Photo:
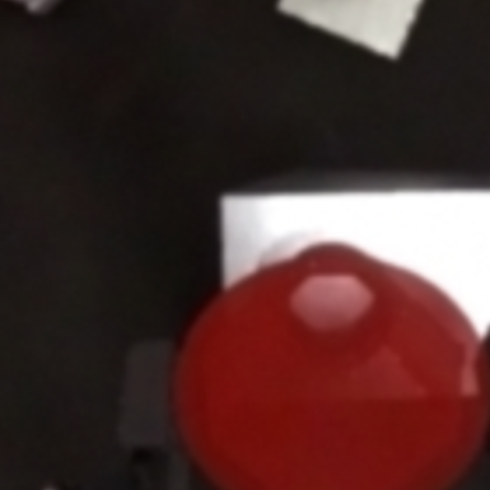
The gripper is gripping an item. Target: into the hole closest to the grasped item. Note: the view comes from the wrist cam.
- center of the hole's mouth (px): [320, 292]
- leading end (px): [331, 293]
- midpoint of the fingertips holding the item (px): [333, 376]
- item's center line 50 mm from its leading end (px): [333, 380]
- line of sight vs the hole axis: 12 deg
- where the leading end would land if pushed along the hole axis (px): [331, 291]
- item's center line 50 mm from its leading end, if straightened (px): [335, 353]

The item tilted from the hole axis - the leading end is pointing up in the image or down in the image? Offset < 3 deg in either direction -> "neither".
up

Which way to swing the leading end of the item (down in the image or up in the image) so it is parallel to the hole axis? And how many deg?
down, 6 deg
